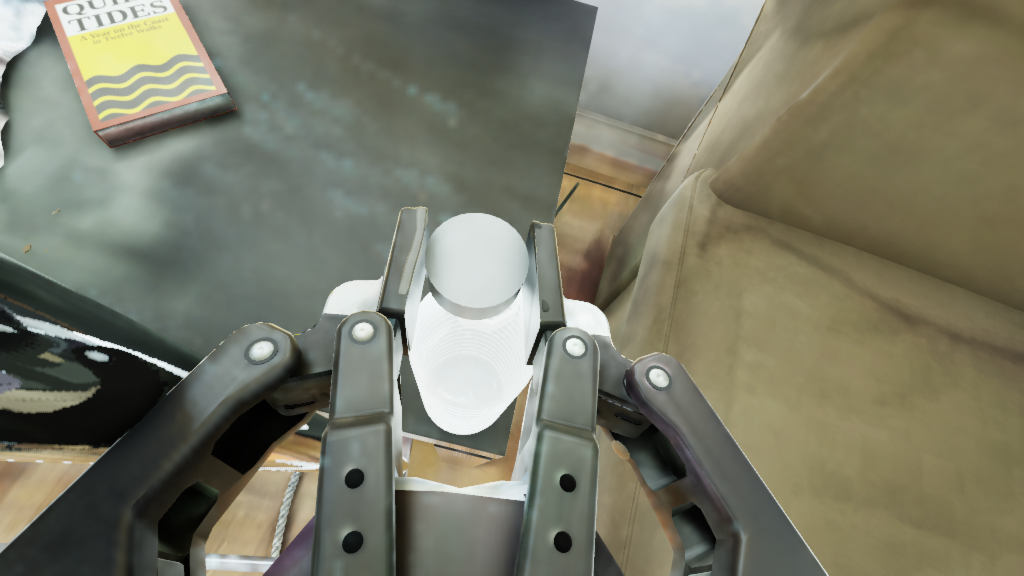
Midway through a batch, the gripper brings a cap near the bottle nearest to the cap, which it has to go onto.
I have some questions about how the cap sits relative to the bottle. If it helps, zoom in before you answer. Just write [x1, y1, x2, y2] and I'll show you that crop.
[380, 220, 550, 390]
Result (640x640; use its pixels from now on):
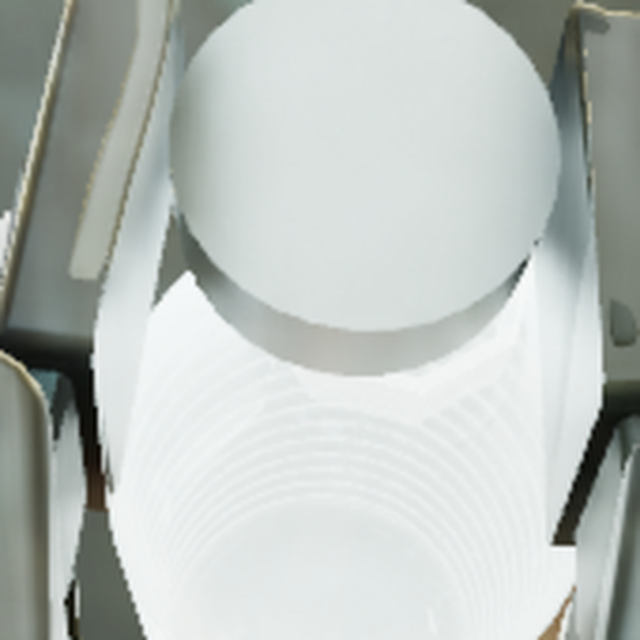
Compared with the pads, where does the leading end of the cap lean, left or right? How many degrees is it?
0°
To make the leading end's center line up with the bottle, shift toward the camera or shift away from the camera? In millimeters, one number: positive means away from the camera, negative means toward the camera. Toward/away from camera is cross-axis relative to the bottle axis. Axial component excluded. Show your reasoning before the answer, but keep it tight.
Leading end at (358, 204), bottle at (401, 261)
Gap along the axis ≈ 9.4 mm
Pushed straight on, it lands at (351, 251)
Its miss has a component of 1.4 px away from the camera
Scale that way ≈ 10.35 px/mm
Offset = 1.4 / 10.35 = 0.1 mm
Final answer: -0.1
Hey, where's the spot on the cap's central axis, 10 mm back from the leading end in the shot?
(365, 154)
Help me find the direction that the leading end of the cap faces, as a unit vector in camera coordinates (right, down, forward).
[-0.14, 0.35, 0.93]
